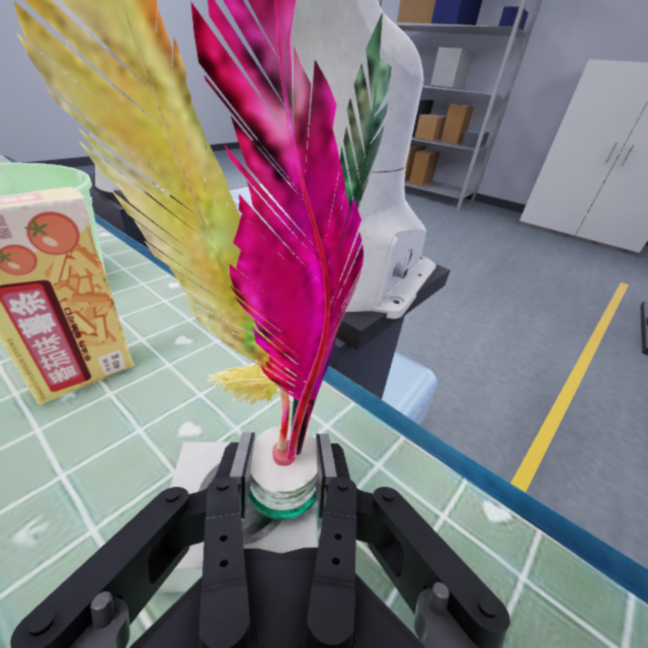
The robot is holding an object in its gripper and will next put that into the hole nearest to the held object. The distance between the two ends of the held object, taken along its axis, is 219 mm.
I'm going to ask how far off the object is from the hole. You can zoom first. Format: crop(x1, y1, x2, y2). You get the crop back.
crop(40, 278, 410, 648)
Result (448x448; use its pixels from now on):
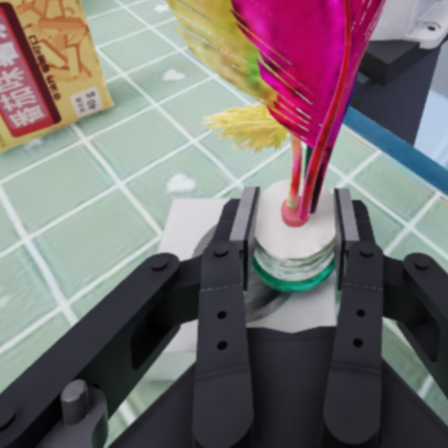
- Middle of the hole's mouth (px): [247, 261]
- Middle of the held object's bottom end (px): [295, 245]
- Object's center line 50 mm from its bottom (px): [295, 178]
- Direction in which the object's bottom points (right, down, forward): [-0.07, 0.80, 0.60]
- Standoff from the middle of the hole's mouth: 7.6 mm
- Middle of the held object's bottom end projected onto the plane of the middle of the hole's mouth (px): [295, 254]
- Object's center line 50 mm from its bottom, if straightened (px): [298, 176]
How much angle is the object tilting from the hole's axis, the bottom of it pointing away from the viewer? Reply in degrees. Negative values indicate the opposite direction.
1
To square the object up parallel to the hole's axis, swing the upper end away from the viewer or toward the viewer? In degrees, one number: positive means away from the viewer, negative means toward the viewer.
1
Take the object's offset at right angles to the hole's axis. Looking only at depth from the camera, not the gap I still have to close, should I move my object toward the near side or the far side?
Toward the near side.
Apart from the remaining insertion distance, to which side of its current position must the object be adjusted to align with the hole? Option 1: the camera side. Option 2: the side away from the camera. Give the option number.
1
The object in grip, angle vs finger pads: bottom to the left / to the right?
Right
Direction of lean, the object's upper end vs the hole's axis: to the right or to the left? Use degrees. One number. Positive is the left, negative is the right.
1
